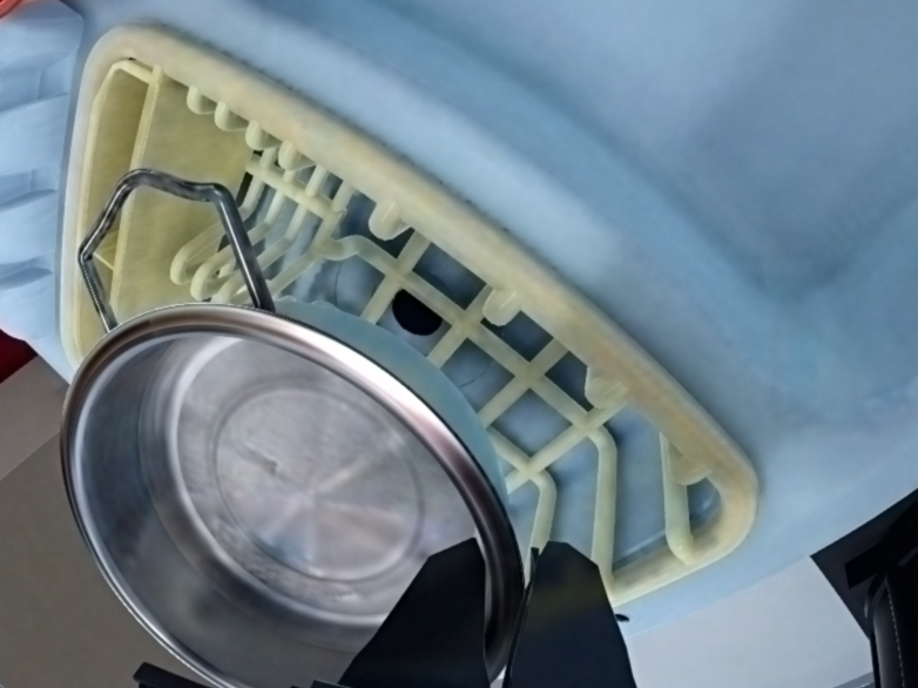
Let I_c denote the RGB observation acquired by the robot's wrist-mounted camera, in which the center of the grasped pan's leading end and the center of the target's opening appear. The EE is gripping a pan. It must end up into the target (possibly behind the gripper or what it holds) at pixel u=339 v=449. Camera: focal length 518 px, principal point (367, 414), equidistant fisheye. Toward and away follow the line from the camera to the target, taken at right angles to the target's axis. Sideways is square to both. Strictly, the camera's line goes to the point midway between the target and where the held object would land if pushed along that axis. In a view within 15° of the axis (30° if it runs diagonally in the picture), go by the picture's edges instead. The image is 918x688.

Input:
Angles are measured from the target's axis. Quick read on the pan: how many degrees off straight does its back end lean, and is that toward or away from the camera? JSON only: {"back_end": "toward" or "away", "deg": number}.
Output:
{"back_end": "toward", "deg": 15.1}
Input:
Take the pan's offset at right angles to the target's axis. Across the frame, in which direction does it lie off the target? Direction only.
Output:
right
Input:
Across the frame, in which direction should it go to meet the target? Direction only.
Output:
left
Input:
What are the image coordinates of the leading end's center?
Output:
(311, 492)
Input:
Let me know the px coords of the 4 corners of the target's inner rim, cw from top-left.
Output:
(162, 67), (749, 523), (443, 657), (105, 399)
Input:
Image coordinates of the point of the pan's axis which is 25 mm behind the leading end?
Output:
(258, 557)
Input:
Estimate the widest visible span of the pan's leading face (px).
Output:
365 px
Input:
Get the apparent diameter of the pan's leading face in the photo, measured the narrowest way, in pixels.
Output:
284 px
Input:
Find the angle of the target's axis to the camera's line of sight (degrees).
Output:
50.9°
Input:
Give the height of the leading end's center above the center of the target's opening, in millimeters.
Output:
14.8 mm
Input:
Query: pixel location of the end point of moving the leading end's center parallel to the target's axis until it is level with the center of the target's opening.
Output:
(340, 452)
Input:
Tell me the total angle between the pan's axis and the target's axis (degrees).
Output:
15.2°
